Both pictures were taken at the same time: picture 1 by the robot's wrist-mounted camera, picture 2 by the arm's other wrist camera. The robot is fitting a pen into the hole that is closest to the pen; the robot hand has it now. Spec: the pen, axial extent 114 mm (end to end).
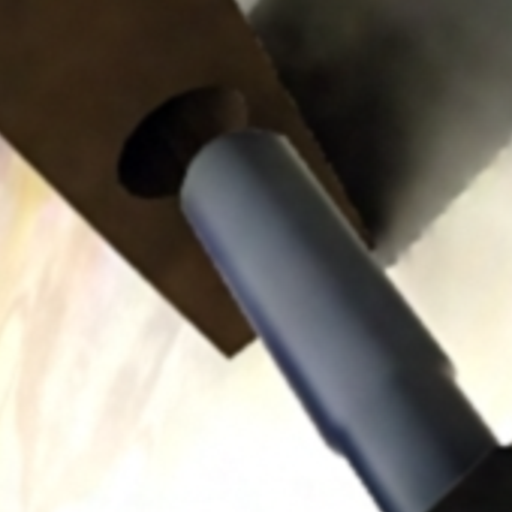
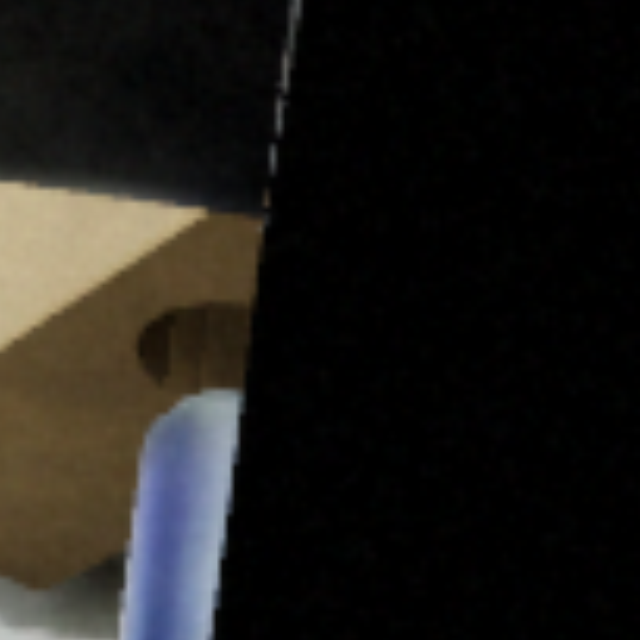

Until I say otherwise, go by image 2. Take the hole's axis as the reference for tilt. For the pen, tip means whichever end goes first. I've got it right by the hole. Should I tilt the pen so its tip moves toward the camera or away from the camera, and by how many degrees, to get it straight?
Tip toward the camera, 7°
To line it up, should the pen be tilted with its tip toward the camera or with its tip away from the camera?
Tilt it 7° with its tip toward the camera.
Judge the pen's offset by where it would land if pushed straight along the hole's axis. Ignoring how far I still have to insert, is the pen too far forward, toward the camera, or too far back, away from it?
It's too far back.
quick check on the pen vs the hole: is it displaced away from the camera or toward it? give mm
away from the camera, 4.2 mm
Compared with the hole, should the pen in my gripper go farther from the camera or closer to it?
It should go closer to the camera.
